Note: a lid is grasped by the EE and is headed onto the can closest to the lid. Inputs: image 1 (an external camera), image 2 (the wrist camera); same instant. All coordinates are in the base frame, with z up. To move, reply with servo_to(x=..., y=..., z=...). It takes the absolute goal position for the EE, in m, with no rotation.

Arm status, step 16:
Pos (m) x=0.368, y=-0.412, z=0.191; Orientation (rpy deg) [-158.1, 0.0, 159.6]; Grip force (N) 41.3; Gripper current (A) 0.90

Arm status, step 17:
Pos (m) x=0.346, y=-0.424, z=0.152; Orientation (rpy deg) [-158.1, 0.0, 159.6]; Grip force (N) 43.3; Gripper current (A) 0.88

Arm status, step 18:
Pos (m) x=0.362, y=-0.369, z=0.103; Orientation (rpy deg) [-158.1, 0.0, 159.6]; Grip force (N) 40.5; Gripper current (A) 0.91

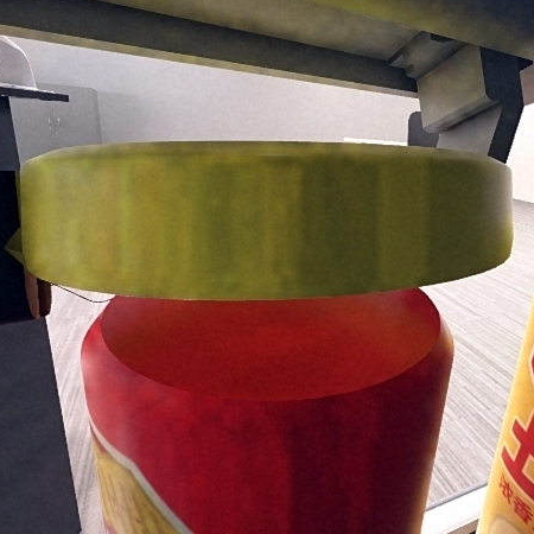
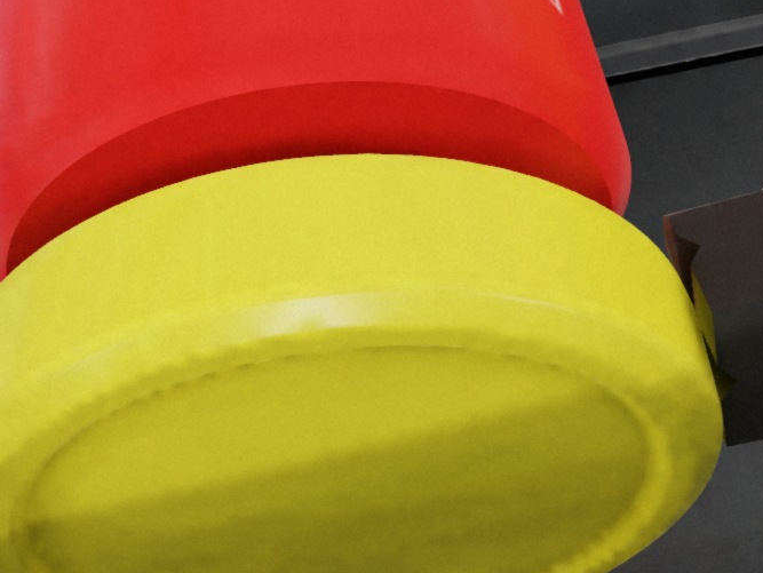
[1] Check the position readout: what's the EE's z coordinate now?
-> 0.103

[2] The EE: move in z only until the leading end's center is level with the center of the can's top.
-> servo_to(x=0.362, y=-0.369, z=0.090)

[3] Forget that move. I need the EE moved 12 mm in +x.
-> servo_to(x=0.374, y=-0.369, z=0.103)

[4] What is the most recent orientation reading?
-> [-158.1, 0.0, 159.6]
